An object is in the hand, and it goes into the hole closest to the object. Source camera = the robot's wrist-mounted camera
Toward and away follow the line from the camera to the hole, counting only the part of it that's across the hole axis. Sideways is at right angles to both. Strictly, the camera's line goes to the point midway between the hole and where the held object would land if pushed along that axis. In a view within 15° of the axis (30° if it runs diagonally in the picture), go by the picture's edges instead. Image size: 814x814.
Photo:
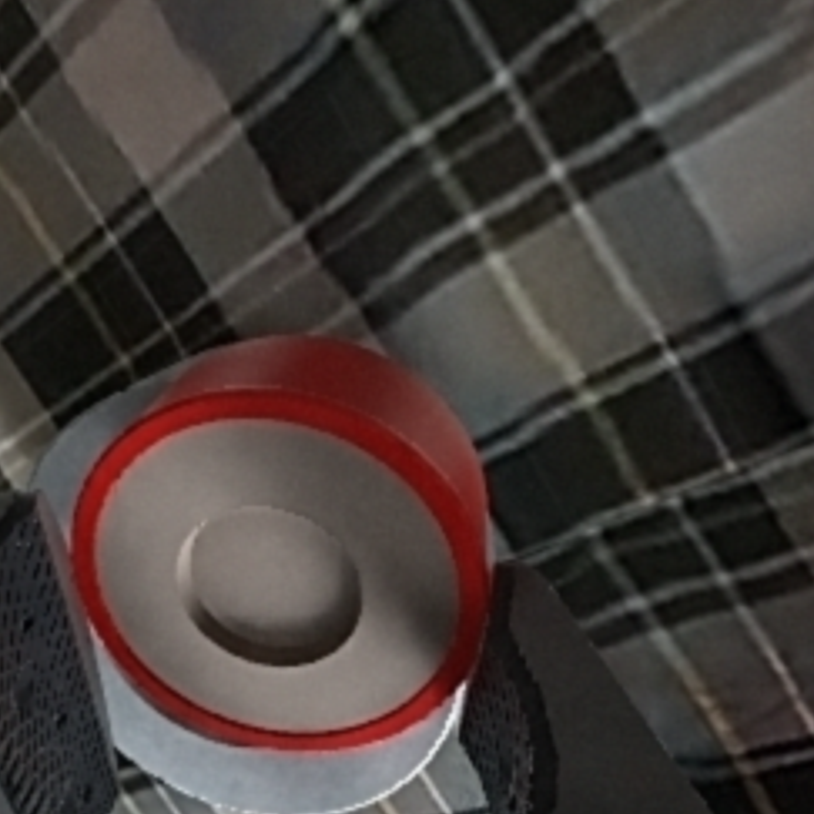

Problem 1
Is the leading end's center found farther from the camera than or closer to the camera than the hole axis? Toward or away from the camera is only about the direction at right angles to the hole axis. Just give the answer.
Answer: Closer
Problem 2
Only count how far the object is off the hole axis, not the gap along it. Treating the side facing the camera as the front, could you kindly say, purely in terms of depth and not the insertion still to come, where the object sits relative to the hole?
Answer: In front of it
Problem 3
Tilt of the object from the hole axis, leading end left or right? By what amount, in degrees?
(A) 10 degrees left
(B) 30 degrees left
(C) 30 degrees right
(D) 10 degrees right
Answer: A
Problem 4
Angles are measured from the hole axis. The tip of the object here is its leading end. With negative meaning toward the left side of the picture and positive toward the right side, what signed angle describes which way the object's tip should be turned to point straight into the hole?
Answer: +10°
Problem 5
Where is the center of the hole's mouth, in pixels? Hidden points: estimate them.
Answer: (214, 621)
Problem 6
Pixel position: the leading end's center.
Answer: (302, 503)
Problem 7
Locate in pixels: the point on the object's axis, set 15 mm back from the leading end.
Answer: (281, 554)
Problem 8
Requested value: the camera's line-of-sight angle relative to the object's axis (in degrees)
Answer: 30
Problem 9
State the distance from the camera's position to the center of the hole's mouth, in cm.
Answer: 14.5 cm
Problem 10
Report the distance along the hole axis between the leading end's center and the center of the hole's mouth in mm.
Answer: 4 mm
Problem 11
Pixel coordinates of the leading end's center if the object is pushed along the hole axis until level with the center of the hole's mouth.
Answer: (312, 492)
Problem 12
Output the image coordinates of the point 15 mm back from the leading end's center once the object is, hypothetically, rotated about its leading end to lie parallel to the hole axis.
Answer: (265, 544)
